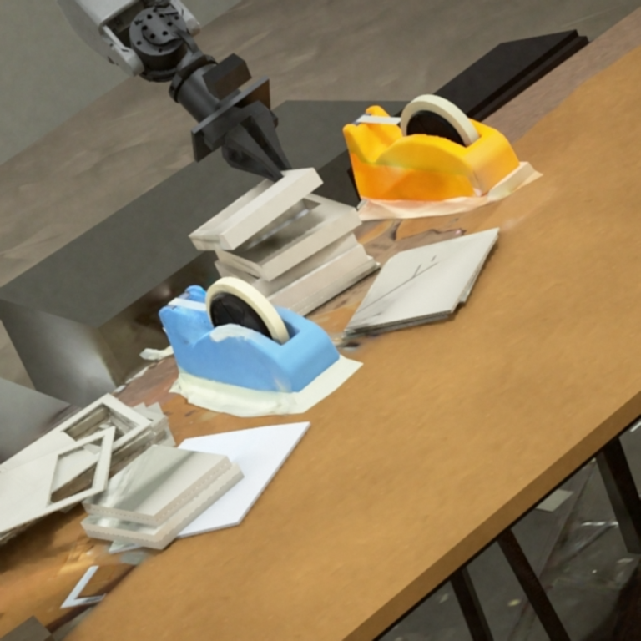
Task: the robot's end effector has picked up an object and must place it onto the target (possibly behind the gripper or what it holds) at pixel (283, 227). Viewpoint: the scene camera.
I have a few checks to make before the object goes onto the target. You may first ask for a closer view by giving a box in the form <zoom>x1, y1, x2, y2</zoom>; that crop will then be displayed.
<zoom>90, 90, 410, 410</zoom>
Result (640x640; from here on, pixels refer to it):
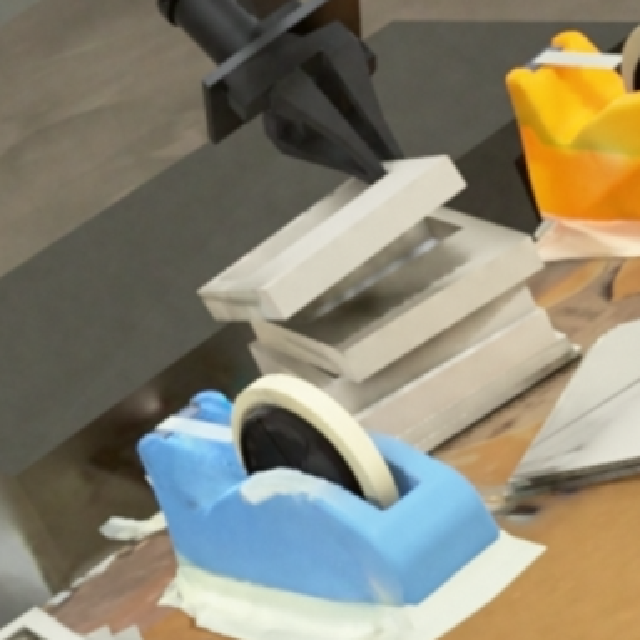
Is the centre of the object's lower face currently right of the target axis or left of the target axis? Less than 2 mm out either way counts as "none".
left
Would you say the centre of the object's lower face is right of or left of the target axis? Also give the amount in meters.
left, 0.018 m
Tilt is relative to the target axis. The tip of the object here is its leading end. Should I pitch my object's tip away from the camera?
Yes.
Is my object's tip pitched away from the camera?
No.
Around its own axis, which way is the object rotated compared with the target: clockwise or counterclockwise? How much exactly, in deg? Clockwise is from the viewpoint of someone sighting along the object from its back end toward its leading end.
clockwise, 1°
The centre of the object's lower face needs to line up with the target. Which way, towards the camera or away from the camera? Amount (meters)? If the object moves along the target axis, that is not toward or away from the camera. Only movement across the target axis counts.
Unclear from this view: probably between 0.003 m away and 0.014 m away. A closer look or another angle would help.
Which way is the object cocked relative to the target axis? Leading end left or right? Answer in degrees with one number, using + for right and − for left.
9
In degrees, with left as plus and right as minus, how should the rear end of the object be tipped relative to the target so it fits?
-9°
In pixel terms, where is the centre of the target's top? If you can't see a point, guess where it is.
(386, 274)
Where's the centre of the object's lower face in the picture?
(339, 254)
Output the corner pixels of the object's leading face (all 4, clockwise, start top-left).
(216, 320), (389, 192), (466, 185), (285, 319)
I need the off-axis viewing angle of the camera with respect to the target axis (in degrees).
70°
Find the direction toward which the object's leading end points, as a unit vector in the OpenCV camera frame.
[0.54, 0.81, 0.21]
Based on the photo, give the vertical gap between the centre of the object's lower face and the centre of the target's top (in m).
0.023 m
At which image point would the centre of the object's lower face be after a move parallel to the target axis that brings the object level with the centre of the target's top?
(357, 292)
